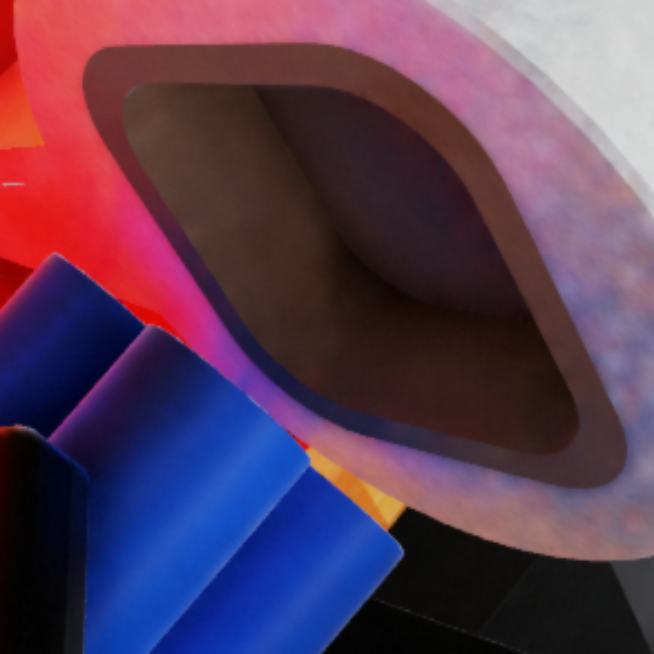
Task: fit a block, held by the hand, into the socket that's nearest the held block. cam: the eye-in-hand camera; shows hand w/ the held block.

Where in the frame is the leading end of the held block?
(226, 403)
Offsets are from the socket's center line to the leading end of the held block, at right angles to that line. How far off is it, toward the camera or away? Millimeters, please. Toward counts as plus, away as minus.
-21.0 mm
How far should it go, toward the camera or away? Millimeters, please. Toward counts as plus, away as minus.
+21.0 mm
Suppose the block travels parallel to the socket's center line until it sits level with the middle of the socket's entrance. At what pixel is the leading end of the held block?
(274, 348)
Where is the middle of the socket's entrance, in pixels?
(341, 272)
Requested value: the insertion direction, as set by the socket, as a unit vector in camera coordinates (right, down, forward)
[0.60, -0.66, 0.46]
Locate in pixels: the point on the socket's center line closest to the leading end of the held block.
(287, 334)
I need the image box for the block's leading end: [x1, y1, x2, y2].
[23, 227, 434, 578]
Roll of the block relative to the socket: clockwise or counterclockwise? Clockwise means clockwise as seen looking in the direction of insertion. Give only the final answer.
clockwise
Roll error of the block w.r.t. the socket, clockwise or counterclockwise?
clockwise
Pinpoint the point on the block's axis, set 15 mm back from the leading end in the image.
(121, 526)
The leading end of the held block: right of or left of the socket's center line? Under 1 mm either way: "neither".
neither
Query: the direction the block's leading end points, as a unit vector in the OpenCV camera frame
[0.64, -0.74, 0.20]
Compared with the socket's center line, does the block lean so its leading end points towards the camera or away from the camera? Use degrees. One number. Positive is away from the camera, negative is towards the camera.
-16
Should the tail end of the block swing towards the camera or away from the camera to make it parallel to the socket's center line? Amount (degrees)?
towards, 16°
